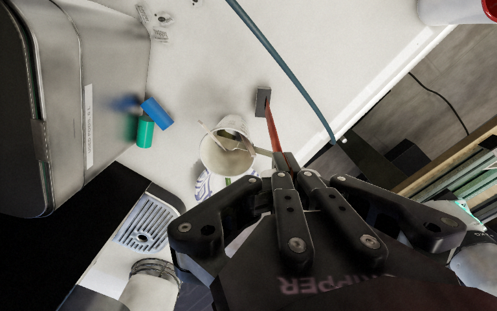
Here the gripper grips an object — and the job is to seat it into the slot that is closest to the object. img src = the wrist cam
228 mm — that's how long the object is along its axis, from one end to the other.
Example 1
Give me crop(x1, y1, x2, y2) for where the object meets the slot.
crop(210, 50, 310, 150)
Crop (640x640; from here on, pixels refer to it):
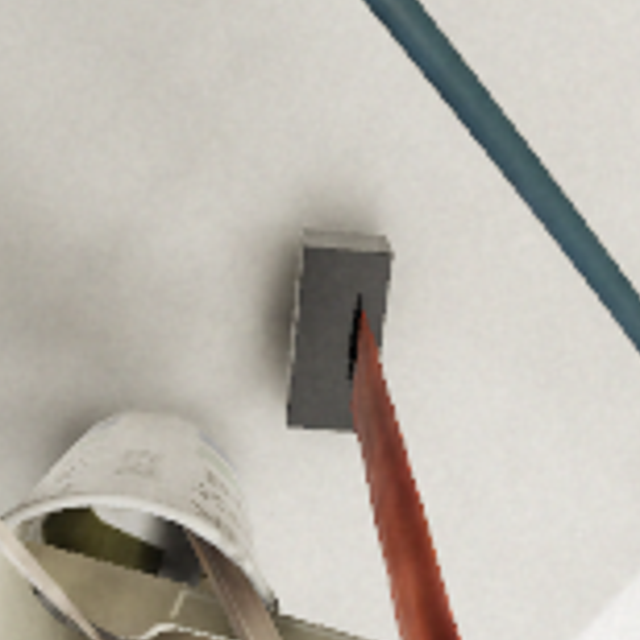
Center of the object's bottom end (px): (357, 358)
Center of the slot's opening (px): (355, 341)
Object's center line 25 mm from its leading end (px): (363, 383)
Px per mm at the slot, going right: 3.6
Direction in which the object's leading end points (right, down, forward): [0.01, -0.46, 0.89]

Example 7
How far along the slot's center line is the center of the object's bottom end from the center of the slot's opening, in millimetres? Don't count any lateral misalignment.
Unclear from nearly end-on: roughly 0 to 33 mm. A look from the side would settle it.
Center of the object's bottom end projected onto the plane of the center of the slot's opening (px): (352, 336)

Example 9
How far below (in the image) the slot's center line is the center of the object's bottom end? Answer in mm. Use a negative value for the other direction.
-1.3

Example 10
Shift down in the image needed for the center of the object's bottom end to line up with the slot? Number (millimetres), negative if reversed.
1.3
